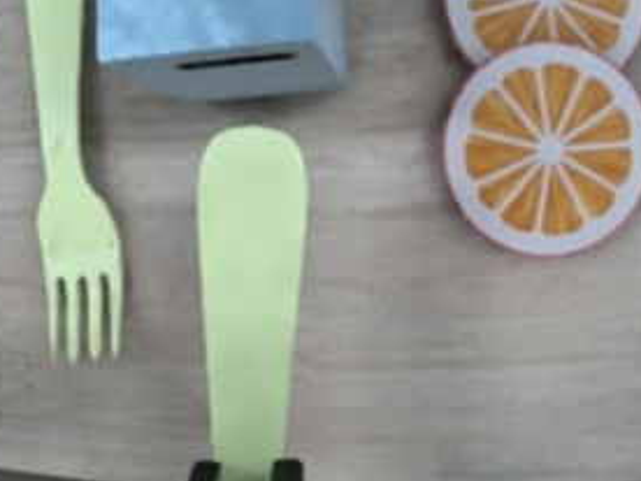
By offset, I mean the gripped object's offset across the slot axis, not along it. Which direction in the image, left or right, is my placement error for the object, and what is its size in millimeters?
Right, 2.9 mm

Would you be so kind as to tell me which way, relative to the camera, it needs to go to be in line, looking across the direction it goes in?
Away from the camera

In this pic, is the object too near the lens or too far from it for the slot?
Too near

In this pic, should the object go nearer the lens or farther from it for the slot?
Farther

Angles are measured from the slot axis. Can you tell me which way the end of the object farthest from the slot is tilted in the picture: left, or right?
Left
